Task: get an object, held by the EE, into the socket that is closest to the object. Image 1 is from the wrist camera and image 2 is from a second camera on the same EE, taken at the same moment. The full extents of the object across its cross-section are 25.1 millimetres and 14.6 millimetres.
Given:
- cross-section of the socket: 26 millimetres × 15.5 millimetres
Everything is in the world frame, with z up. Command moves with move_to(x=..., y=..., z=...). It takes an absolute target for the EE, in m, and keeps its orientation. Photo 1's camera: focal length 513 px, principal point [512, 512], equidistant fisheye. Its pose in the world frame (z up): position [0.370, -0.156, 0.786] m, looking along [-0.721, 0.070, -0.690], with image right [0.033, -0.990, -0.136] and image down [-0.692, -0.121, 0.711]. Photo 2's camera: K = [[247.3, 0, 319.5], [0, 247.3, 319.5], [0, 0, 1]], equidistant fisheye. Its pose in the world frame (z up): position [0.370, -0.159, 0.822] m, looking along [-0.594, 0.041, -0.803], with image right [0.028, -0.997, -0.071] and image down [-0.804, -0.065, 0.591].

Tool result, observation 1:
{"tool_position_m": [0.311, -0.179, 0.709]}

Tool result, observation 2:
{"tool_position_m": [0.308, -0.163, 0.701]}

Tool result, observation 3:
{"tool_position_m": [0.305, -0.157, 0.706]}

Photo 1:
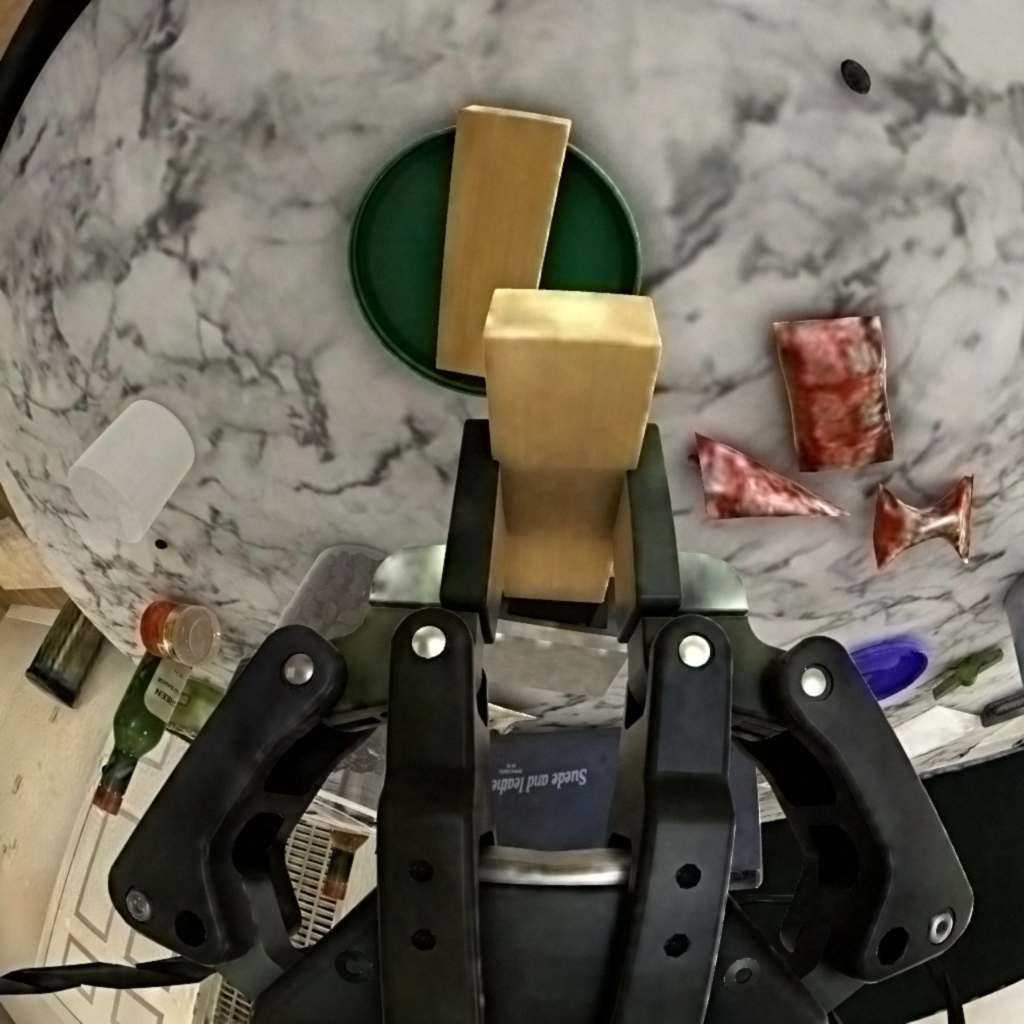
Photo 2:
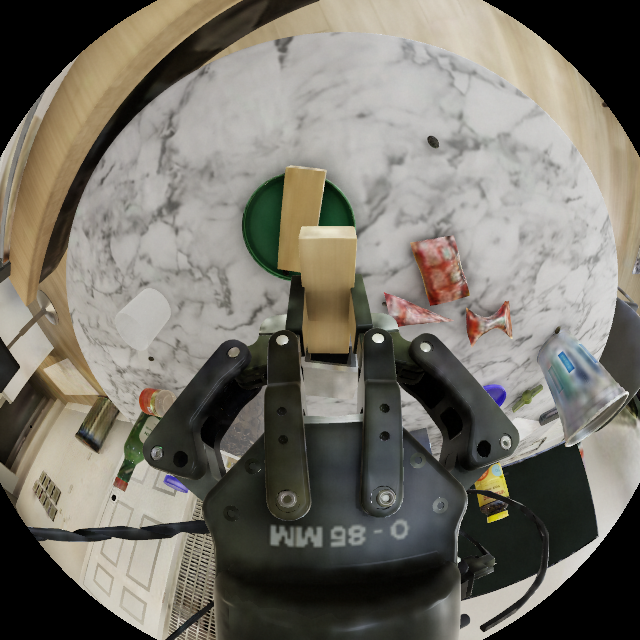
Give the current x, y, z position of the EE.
[0.305, -0.157, 0.706]
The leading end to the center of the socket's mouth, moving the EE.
move_to(x=0.300, y=-0.159, z=0.709)
